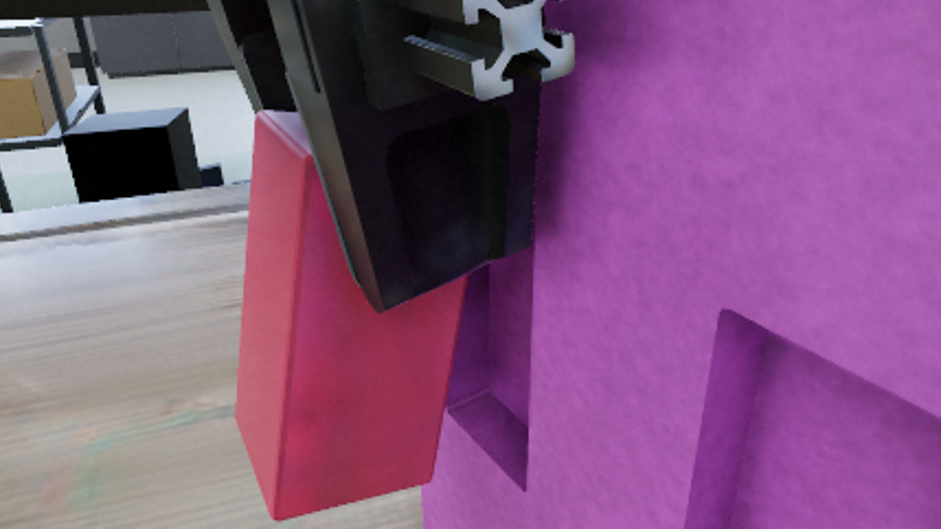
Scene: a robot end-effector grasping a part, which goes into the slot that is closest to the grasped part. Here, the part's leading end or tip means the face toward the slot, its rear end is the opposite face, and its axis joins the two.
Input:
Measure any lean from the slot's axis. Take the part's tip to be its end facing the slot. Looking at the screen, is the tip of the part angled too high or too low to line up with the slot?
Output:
Too low
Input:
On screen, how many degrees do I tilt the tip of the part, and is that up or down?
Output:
12.4°, up
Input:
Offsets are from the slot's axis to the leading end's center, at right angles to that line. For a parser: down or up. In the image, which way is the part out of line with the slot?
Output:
up
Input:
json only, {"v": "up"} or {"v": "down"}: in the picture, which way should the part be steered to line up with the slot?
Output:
{"v": "down"}
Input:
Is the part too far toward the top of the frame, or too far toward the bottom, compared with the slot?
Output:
Too far toward the top
